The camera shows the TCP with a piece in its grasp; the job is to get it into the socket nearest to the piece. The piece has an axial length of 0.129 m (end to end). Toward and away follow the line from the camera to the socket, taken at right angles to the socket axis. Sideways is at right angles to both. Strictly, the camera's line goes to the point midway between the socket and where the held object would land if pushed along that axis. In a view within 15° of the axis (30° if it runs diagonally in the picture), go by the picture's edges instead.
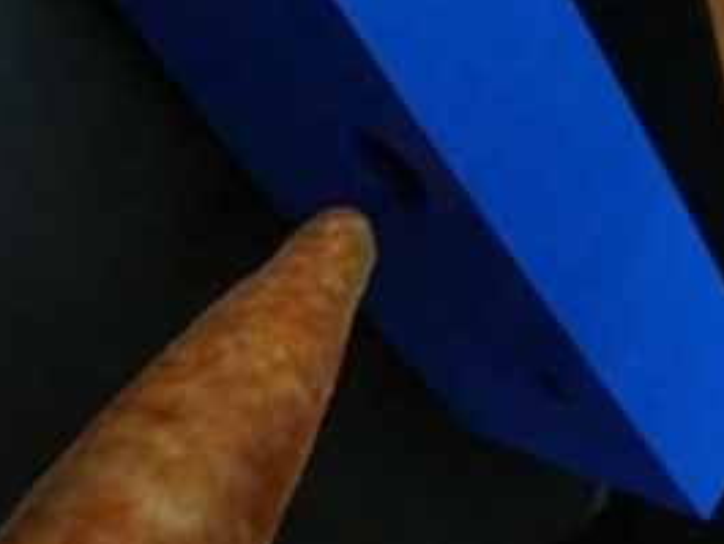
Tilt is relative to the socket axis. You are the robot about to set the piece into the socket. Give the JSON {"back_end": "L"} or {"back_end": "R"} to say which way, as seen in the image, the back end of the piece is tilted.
{"back_end": "R"}
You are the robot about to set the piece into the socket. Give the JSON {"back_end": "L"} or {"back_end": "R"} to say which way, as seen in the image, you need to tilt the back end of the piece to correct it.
{"back_end": "L"}
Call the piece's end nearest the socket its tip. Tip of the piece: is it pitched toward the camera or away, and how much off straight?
Away, 27°
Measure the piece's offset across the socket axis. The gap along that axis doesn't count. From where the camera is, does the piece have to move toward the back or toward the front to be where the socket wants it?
front
